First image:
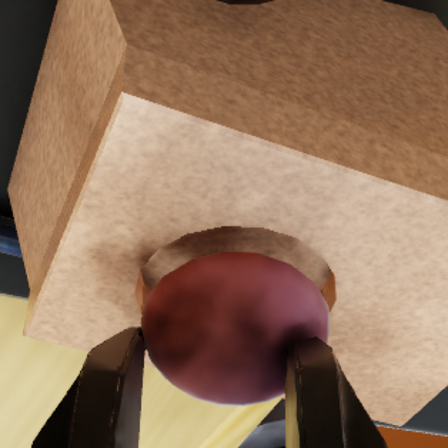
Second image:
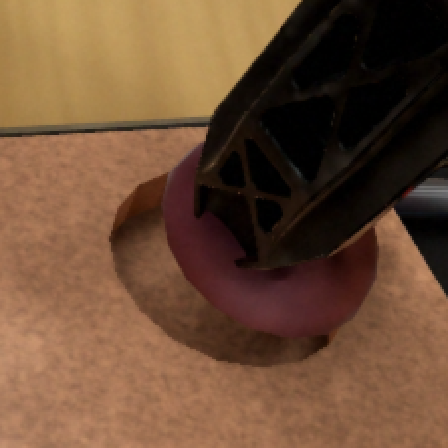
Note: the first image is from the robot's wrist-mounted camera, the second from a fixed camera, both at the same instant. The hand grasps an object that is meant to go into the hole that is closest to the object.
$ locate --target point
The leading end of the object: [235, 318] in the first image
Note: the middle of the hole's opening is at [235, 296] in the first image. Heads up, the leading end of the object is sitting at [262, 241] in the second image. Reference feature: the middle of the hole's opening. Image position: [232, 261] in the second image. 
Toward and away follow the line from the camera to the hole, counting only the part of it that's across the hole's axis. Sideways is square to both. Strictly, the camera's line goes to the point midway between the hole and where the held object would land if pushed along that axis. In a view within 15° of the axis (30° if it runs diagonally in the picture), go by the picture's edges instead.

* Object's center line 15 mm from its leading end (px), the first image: [235, 370]
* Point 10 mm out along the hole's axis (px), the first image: [236, 332]
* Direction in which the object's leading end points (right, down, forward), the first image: [0.01, -0.67, 0.74]
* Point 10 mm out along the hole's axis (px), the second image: [250, 224]
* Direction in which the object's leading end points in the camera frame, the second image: [-0.41, 0.58, 0.71]
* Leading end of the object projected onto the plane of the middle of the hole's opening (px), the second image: [246, 274]
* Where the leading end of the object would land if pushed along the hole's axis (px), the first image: [235, 286]

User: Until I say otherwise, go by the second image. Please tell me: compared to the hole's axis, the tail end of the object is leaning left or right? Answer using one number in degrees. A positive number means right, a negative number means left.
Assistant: 8.5

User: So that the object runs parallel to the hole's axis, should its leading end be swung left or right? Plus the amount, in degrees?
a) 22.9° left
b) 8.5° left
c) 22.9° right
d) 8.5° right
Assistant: d

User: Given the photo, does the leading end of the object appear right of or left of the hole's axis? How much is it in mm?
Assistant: Right, 3.1 mm

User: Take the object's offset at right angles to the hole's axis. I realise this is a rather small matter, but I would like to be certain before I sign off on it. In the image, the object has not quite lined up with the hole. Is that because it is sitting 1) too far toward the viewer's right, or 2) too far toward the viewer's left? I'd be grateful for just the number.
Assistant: 1

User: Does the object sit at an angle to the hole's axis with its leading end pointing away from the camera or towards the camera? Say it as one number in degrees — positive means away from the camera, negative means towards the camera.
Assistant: 3.4

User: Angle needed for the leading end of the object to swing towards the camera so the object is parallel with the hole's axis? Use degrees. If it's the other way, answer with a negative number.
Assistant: 3.4

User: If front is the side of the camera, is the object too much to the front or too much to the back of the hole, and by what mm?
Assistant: Too much to the front, 1.2 mm.

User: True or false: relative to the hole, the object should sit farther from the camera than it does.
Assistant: True
